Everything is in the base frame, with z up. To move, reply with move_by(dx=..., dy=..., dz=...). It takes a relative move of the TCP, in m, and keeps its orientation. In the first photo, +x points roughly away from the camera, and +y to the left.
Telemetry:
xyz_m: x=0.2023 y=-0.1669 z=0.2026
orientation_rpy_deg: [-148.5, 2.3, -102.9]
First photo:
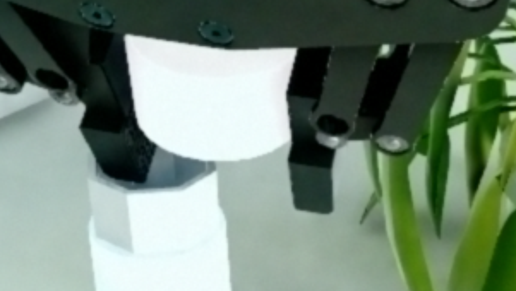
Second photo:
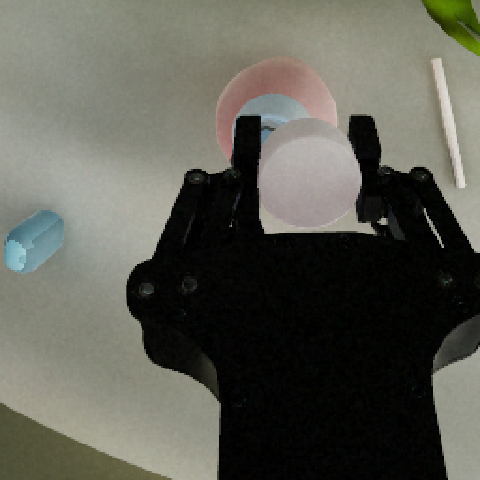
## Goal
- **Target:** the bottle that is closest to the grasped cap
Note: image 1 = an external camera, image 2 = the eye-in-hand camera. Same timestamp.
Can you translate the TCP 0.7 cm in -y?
move_by(dx=0.0000, dy=-0.0070, dz=0.0000)
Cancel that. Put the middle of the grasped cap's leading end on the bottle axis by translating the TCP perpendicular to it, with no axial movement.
move_by(dx=0.0010, dy=0.0133, dz=0.0000)
